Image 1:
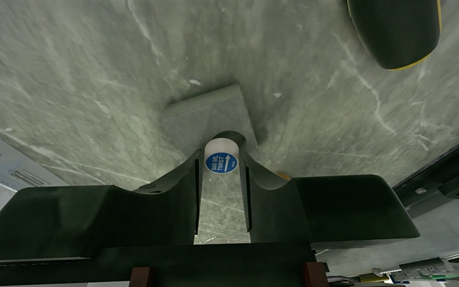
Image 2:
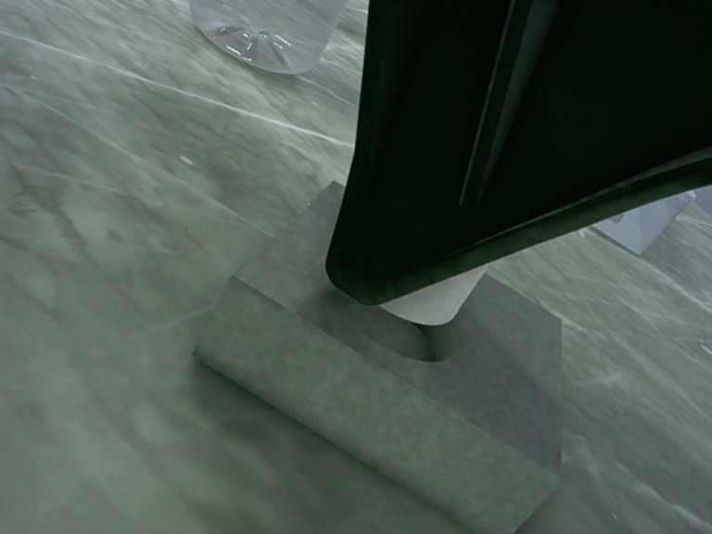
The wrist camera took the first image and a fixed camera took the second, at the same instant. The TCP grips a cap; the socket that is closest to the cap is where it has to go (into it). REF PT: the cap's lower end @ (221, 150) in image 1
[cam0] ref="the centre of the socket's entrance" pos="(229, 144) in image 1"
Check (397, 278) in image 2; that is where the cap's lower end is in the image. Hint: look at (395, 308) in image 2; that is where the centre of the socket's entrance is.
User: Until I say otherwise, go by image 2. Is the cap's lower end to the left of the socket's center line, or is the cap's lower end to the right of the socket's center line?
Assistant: left
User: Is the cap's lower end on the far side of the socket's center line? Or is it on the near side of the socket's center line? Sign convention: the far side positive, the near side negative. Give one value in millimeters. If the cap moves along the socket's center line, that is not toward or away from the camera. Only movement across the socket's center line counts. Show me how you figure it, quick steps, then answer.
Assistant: Image 2: leading end at (397, 278), socket at (395, 308)
Image 1: leading end at (221, 150), socket at (229, 144)
Let g be the gap along the axis, d the offset away from image 2's camera, and s the offset to the right in image 2
s ≈ -3.1 mm
In image 2 it looks 5.9 mm out along the axis: 0.88 g + 0.48 d + 0.01 s = 5.9
In image 1 it looks -6.5 mm across the axis (right is positive): -0.97 d - 0.25 s = -6.5
Solving: g = 2.6 mm, d = 7.5 mm
Answer: 7.5
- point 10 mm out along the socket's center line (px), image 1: (229, 152)
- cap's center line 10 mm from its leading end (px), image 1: (221, 159)
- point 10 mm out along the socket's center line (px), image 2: (418, 273)
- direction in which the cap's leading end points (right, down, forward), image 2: [-0.45, 0.75, 0.48]
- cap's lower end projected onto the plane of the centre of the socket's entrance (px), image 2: (392, 286)
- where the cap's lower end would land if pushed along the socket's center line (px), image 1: (221, 148)
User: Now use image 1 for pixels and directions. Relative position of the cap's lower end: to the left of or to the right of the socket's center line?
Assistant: left
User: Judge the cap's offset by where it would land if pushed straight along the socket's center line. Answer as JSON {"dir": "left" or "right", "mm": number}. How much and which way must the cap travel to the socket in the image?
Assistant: {"dir": "right", "mm": 6.4}
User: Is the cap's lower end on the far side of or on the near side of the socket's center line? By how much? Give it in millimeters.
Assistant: 5.1 mm to the far side
